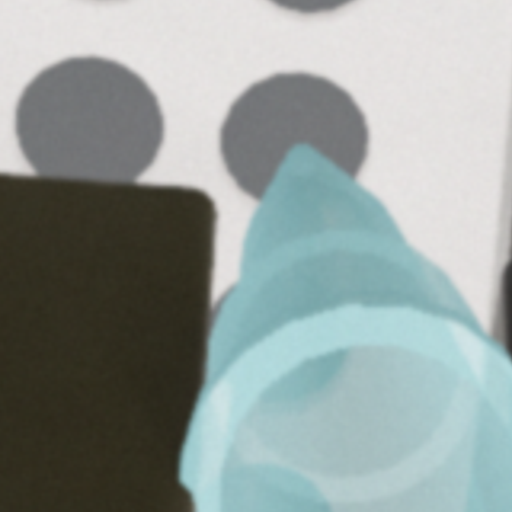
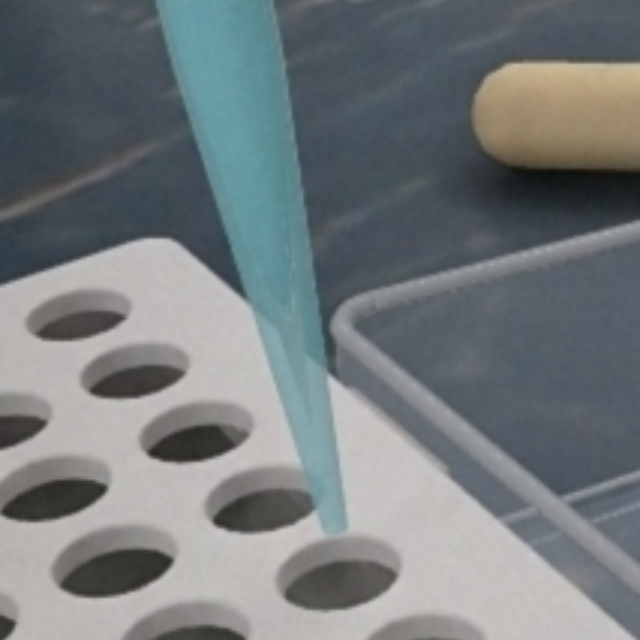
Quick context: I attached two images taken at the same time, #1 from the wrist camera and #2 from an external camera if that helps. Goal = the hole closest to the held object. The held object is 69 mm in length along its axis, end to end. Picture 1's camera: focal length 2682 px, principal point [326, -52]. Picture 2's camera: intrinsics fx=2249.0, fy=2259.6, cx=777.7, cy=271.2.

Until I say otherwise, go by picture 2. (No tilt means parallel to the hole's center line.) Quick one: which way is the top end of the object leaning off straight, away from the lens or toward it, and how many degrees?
Away from the lens, 7.1°
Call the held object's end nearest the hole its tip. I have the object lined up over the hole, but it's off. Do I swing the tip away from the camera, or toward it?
Away from the camera.
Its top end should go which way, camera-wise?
Toward the camera.
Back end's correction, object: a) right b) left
a
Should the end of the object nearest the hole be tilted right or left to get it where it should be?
left
